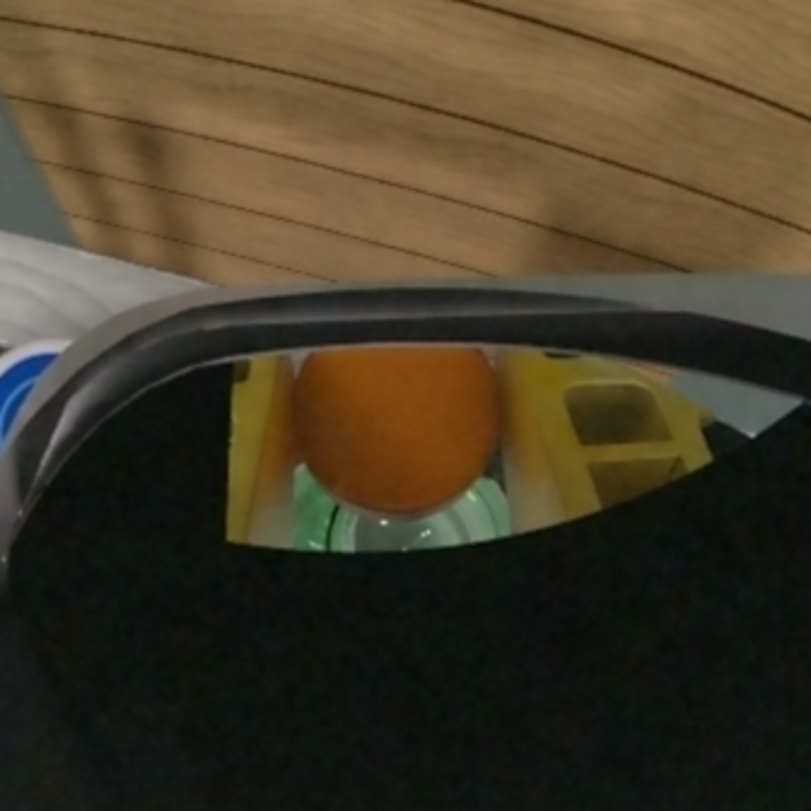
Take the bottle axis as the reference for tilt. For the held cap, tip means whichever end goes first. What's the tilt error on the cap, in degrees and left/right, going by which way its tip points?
6° right
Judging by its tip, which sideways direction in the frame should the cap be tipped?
Left
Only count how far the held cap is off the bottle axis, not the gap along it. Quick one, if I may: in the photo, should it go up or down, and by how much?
Down, 17 mm
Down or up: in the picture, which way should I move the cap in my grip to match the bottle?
down
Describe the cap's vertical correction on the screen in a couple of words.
Move it down
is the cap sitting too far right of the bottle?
no
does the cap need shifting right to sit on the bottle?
yes
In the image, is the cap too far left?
Yes
